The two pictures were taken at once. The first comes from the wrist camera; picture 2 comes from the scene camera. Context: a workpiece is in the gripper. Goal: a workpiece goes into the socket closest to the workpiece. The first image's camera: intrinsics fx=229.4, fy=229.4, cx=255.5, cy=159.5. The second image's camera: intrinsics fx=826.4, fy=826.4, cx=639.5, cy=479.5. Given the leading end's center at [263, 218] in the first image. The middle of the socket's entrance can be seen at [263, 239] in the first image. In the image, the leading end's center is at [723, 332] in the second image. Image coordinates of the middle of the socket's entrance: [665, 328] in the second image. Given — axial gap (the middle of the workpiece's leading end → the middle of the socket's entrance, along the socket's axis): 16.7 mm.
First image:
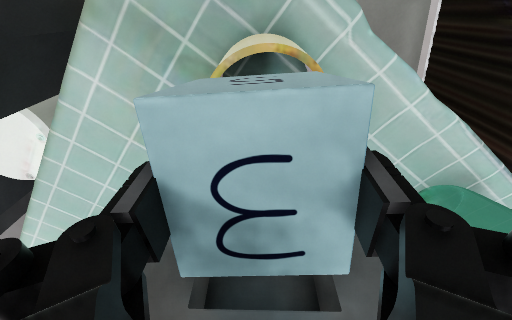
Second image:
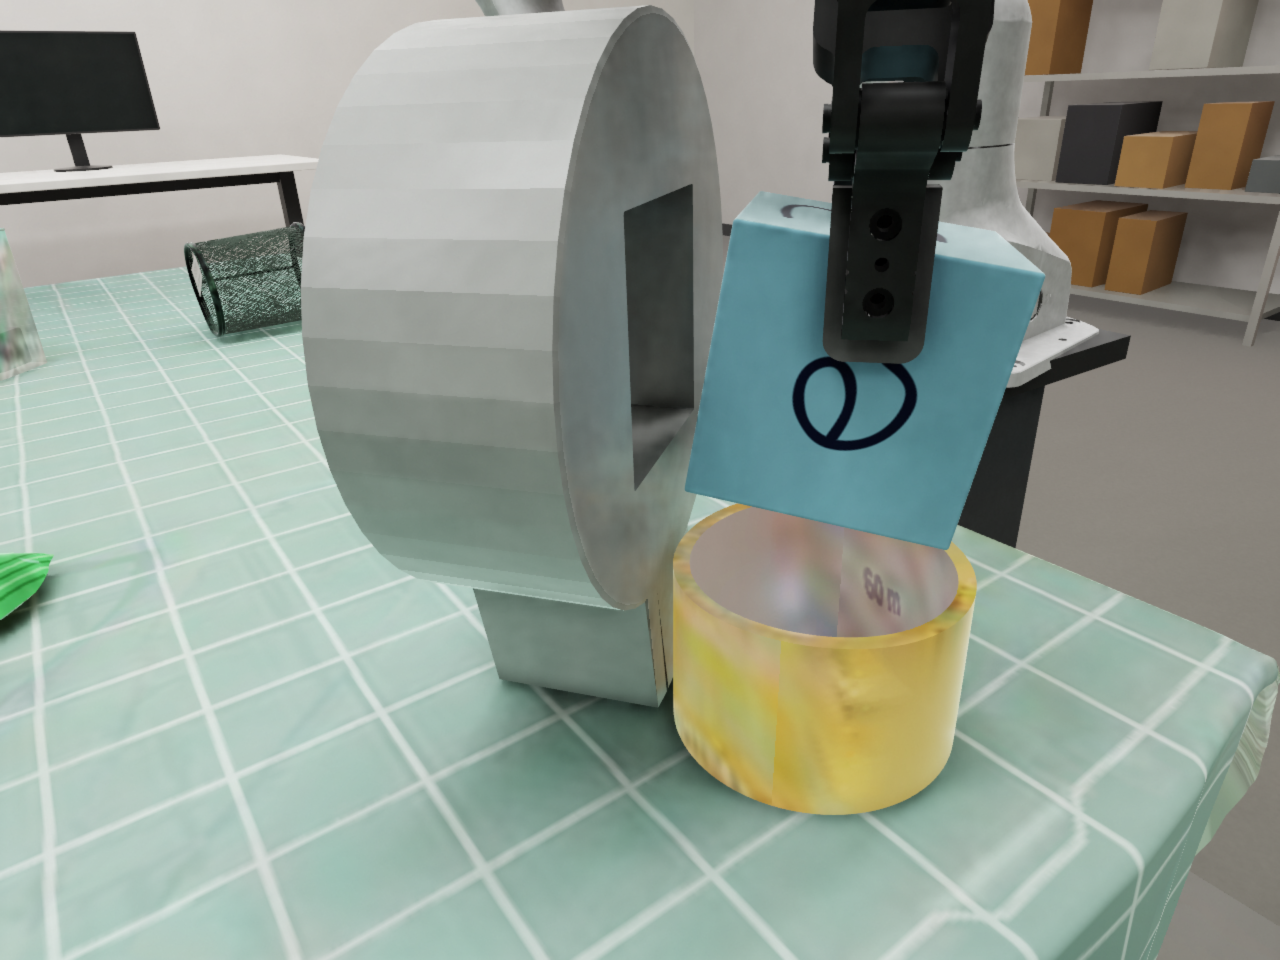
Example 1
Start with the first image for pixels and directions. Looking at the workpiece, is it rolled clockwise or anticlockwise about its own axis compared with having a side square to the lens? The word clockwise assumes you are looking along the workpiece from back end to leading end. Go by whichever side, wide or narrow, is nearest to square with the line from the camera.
clockwise

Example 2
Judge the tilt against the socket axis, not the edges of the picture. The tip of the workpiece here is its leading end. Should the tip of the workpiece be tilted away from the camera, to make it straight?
Yes

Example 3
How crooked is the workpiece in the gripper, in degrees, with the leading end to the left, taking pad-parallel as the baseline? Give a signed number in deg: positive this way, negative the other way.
0

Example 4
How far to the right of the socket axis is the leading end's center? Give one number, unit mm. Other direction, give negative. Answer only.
-0.5

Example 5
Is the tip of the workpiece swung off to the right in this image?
Yes.

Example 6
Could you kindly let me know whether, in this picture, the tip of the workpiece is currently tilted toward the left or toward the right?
The tip is tilted toward the right.
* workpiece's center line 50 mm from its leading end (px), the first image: [257, 125]
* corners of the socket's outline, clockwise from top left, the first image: [214, 195], [310, 197], [342, 311], [187, 308]
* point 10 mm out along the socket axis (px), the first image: [264, 227]
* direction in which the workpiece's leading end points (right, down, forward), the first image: [0.06, 0.92, 0.40]
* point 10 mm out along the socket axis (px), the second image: [699, 330]
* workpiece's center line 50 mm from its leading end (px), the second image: [904, 368]
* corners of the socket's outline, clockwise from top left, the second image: [623, 211], [692, 183], [694, 409], [634, 492]
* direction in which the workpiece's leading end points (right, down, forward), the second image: [-0.97, -0.22, 0.14]
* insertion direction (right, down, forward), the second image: [-0.95, -0.10, 0.28]
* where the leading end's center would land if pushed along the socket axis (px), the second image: [665, 329]
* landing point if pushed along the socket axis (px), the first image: [262, 239]
